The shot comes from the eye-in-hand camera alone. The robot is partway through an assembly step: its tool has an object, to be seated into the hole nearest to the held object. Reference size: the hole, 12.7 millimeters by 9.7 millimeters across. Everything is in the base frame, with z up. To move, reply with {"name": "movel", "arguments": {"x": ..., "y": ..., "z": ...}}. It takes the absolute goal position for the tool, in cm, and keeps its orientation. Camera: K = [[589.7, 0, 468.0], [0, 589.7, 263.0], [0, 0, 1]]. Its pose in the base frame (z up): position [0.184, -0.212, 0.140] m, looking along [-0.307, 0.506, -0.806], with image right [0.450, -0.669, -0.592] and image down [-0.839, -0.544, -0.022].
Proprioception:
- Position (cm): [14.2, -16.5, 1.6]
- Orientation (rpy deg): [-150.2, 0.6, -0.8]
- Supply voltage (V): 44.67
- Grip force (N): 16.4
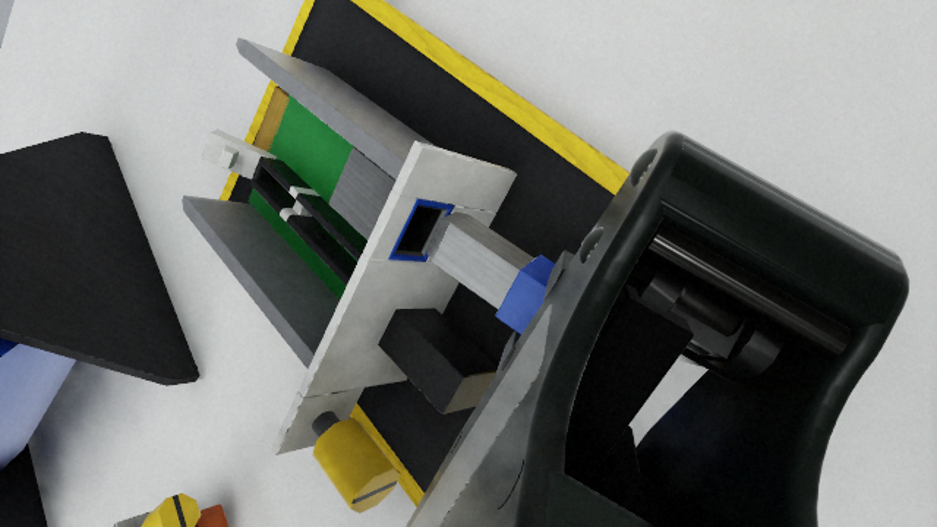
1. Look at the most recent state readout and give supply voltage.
44.67 V
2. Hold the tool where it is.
{"name": "movel", "arguments": {"x": 14.2, "y": -16.5, "z": 1.6}}
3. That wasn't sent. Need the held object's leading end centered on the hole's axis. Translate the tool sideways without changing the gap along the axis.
{"name": "movel", "arguments": {"x": 13.9, "y": -16.5, "z": 1.7}}
